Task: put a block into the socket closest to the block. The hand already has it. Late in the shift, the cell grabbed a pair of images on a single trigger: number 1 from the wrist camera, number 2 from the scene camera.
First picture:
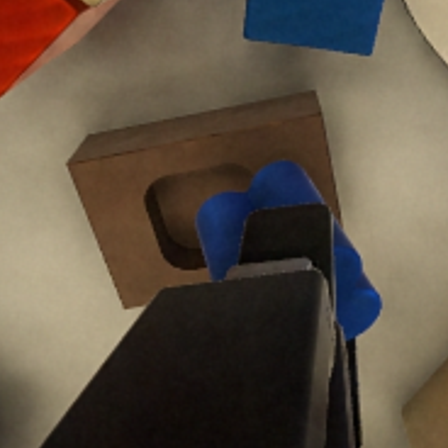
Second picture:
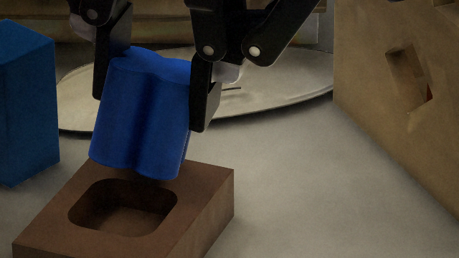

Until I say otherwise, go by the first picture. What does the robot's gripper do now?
Swing the block's back end 17 deg to the left and 4 deg toward the viewer, pivoting on its leading end. Turn it 13 deg clockwise, as seen from its back end. Move the block 1.73 cm to the left and 0.75 cm away from the viewer. Then guide it straight in.
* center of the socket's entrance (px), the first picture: (209, 219)
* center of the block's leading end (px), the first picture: (263, 220)
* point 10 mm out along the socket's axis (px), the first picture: (206, 236)
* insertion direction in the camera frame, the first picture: [-0.09, -0.37, 0.92]
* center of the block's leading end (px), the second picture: (136, 158)
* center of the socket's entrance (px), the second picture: (123, 206)
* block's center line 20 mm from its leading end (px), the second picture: (147, 112)
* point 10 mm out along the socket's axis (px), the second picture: (122, 185)
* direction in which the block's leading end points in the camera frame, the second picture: [-0.22, 0.92, 0.31]
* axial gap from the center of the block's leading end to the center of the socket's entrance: 1.12 cm
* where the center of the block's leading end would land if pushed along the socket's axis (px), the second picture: (137, 182)
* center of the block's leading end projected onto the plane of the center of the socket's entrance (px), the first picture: (263, 202)
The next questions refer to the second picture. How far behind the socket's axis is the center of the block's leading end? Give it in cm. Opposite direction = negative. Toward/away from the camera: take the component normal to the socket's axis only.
1.78
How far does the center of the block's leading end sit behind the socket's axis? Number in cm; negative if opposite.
1.78
